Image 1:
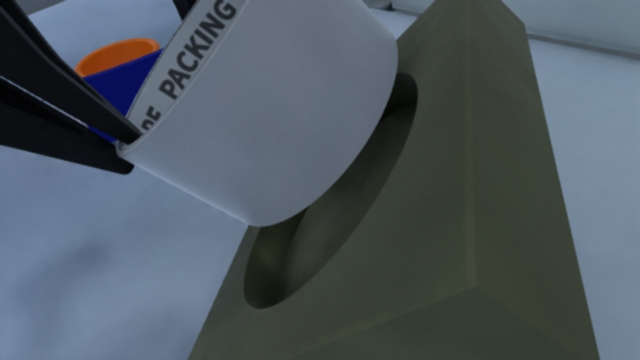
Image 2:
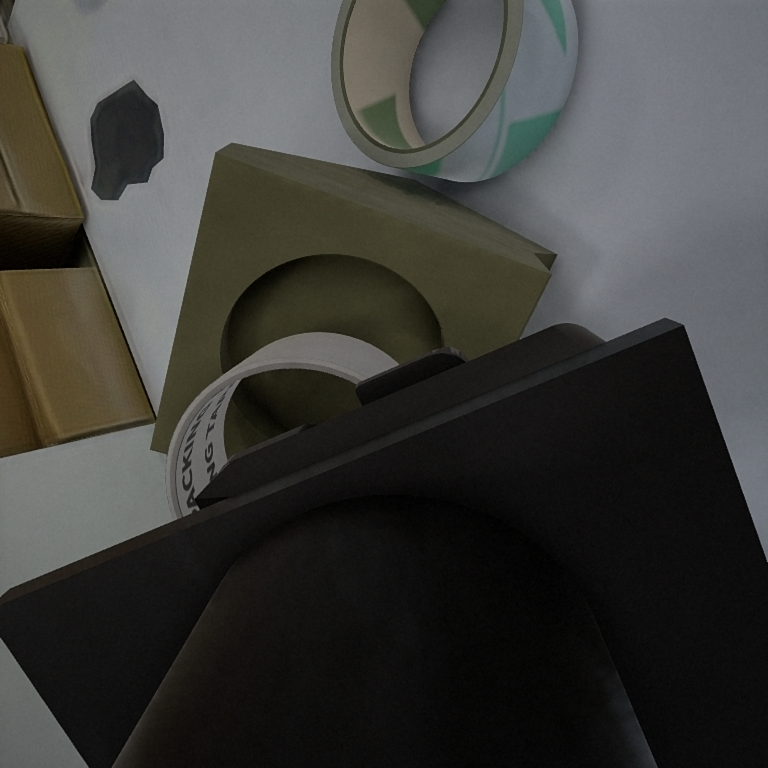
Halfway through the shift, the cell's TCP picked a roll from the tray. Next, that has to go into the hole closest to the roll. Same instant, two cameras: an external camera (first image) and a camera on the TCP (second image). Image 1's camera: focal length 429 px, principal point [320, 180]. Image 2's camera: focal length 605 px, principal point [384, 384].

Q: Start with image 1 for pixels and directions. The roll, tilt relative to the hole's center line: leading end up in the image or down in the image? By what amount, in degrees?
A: 0°
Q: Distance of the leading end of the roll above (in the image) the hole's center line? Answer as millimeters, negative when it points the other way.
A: 14.0
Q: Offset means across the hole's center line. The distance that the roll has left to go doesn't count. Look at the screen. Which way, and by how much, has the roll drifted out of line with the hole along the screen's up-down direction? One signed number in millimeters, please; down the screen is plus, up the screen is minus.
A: -14.0 mm
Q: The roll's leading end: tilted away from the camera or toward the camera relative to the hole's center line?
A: away
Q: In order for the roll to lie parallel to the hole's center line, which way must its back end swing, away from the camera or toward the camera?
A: away
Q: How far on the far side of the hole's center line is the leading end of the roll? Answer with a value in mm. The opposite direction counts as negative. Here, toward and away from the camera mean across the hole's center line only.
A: 22.9
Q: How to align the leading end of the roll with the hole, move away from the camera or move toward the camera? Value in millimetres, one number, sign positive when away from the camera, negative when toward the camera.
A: -22.9
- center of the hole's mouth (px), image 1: [320, 183]
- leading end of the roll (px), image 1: [304, 120]
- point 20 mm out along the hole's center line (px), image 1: [267, 147]
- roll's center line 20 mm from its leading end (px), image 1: [260, 87]
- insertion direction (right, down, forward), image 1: [0.79, 0.55, 0.28]
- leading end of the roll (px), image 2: [323, 441]
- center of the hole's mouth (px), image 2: [334, 364]
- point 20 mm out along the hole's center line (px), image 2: [331, 389]
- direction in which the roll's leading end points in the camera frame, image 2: [0.06, -0.24, 0.97]
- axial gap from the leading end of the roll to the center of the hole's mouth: 11.5 mm
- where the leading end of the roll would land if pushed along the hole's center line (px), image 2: [324, 424]
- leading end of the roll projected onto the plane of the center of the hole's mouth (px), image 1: [329, 138]
